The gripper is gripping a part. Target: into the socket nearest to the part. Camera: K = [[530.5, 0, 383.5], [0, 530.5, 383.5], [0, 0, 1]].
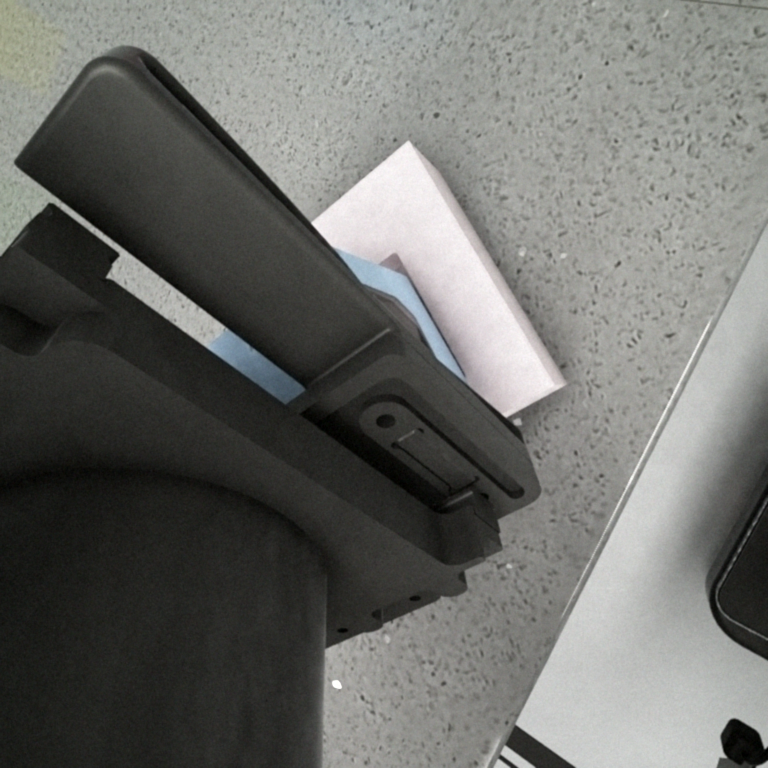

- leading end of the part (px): (384, 375)
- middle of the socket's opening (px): (373, 350)
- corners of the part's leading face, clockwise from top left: (302, 351), (406, 274), (480, 403), (364, 472)
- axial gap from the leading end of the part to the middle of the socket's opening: 3.1 mm
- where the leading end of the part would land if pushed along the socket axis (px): (388, 375)
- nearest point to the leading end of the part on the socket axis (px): (369, 350)

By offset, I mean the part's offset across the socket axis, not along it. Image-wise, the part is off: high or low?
Low

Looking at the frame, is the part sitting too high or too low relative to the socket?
Too low

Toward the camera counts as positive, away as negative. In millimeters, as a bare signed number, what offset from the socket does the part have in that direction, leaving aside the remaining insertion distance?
7.1

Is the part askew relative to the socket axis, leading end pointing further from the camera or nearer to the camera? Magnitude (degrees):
0 deg
